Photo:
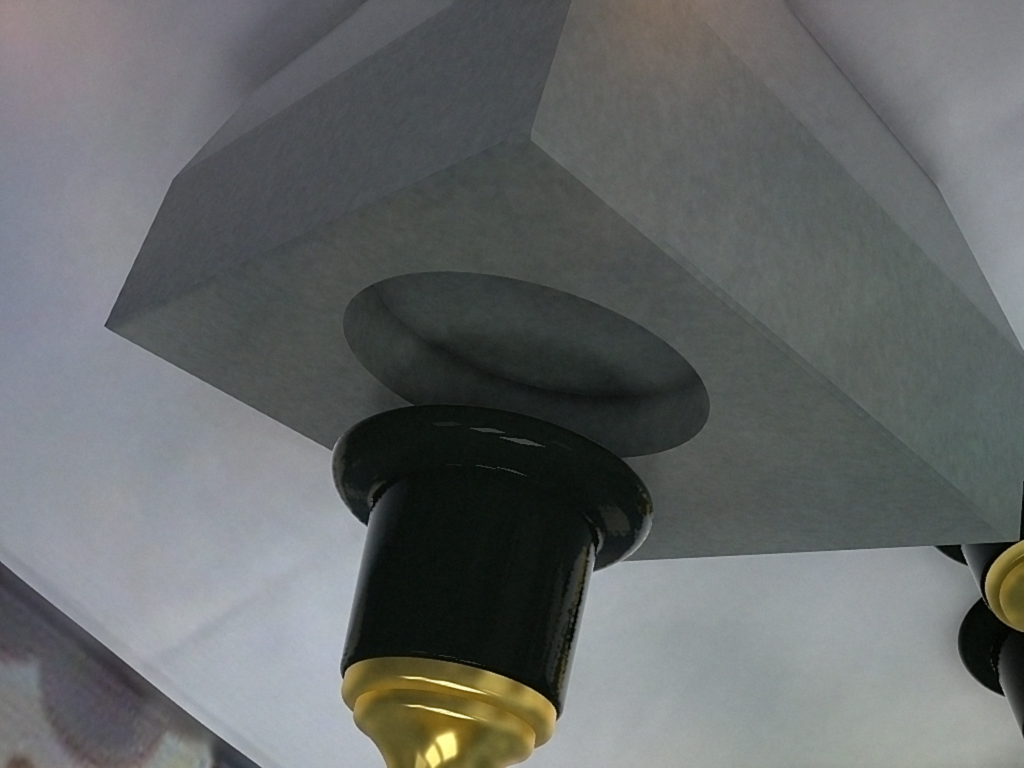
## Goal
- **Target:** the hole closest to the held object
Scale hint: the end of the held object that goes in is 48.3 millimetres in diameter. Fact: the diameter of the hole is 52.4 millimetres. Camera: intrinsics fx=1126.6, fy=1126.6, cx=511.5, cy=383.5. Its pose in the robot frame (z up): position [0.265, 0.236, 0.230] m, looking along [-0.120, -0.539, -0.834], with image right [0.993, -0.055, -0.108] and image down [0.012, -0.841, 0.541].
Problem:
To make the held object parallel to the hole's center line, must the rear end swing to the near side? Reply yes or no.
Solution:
No

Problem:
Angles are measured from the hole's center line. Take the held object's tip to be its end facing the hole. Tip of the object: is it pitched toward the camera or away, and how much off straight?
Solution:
Away, 8°

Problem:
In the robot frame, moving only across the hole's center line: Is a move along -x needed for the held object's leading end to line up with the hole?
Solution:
No
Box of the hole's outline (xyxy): [343, 272, 709, 457]
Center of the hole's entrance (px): [522, 376]
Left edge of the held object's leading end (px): [332, 457]

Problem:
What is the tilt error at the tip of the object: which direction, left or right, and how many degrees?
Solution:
Left, 4°

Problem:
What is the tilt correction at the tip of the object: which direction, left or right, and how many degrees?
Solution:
Right, 4°
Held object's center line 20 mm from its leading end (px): [466, 618]

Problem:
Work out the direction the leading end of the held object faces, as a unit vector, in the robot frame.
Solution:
[0.09, 0.39, -0.91]

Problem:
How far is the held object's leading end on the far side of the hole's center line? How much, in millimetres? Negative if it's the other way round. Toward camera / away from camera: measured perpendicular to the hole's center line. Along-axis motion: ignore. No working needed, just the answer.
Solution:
+16.6

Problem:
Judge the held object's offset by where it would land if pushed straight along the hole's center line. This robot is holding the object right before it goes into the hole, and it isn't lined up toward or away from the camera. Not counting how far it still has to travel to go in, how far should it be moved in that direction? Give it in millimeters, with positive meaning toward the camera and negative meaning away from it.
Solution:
+16.6 mm

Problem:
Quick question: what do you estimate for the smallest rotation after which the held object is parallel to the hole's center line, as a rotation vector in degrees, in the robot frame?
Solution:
[7, -5, -2]
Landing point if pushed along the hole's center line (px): [511, 420]

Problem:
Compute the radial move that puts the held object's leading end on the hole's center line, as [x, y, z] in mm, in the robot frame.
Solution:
[3.3, 13.7, 8.8]
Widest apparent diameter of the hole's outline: 378 px
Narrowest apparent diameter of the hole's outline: 161 px
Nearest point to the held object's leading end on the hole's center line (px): [501, 453]
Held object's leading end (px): [491, 492]
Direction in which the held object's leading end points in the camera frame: [0.17, -0.83, 0.54]
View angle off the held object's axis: 63 degrees
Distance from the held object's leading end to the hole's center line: 16.6 mm
